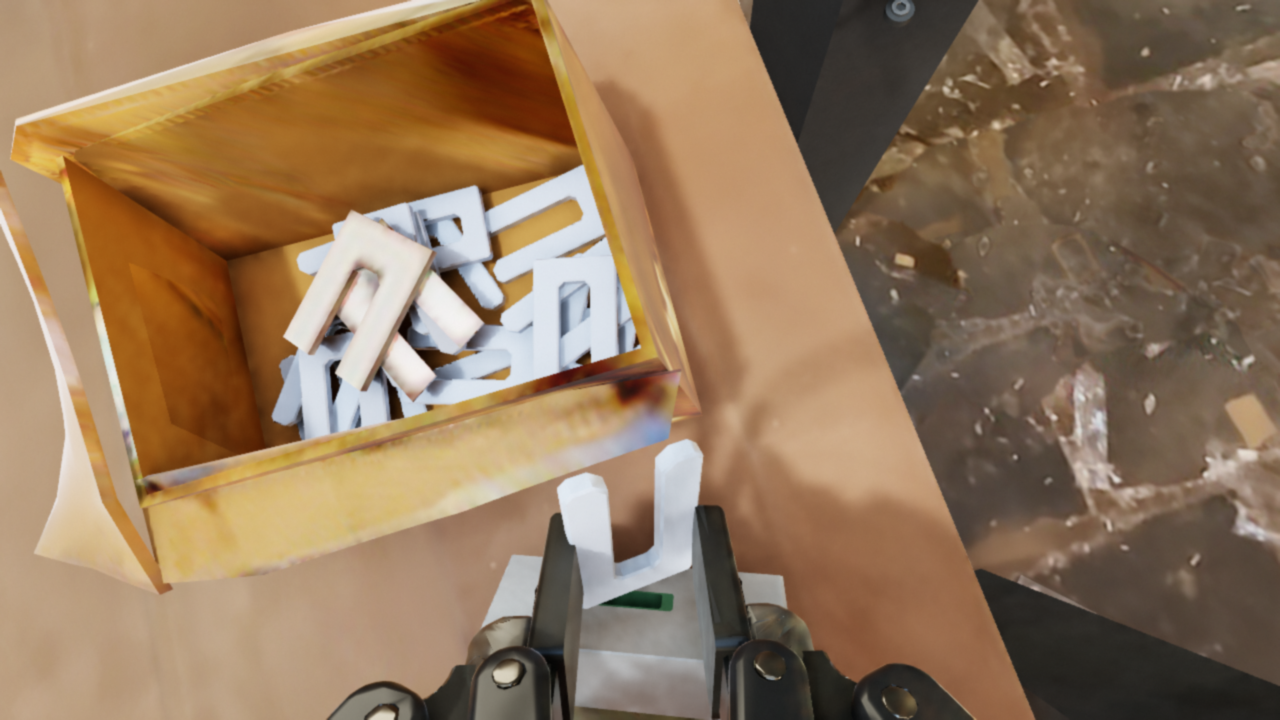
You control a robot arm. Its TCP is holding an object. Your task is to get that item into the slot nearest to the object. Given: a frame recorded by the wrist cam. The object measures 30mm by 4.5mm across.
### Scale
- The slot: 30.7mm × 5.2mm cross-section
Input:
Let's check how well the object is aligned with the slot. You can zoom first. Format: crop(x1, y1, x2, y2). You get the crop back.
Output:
crop(490, 310, 900, 720)
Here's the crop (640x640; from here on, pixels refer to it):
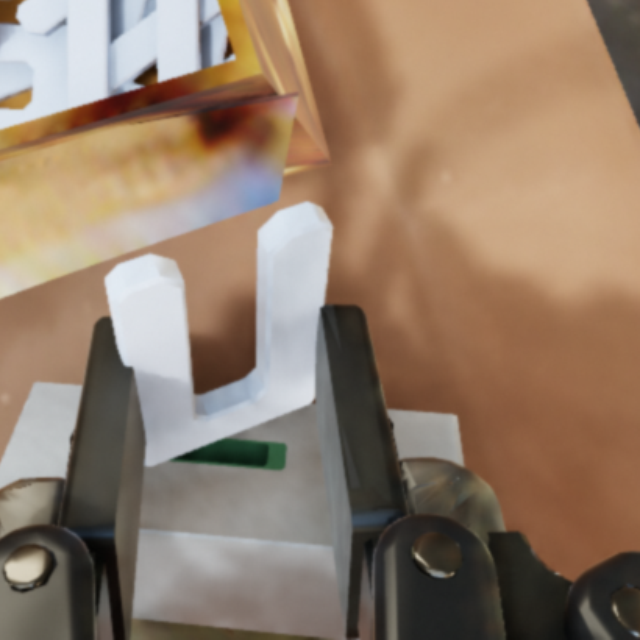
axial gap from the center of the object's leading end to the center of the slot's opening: 17 mm

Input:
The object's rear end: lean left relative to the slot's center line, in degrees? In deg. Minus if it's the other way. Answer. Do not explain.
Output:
1

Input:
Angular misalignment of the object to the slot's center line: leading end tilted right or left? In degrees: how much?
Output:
1 deg right

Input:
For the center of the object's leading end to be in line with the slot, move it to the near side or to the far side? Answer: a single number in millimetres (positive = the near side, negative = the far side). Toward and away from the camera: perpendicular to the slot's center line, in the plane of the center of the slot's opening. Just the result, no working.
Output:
-11

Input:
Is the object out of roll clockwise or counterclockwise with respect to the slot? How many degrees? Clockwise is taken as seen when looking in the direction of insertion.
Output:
28 deg counterclockwise

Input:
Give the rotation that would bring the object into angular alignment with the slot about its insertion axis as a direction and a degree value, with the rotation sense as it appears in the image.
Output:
clockwise 28 deg

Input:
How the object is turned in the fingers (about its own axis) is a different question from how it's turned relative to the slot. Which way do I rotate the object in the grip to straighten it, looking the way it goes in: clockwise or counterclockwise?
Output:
clockwise
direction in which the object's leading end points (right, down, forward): [0.01, 0.72, 0.70]
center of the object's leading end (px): (227, 423)
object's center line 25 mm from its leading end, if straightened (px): (225, 301)
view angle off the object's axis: 25 deg
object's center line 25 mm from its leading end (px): (224, 345)
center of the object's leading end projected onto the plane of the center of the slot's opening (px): (228, 496)
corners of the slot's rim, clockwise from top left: (104, 430), (269, 444), (266, 466), (98, 452)

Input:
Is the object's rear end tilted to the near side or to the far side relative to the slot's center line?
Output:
near side

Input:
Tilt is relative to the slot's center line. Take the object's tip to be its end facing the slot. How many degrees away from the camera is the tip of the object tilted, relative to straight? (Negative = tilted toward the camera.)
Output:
19°
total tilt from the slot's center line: 19 deg
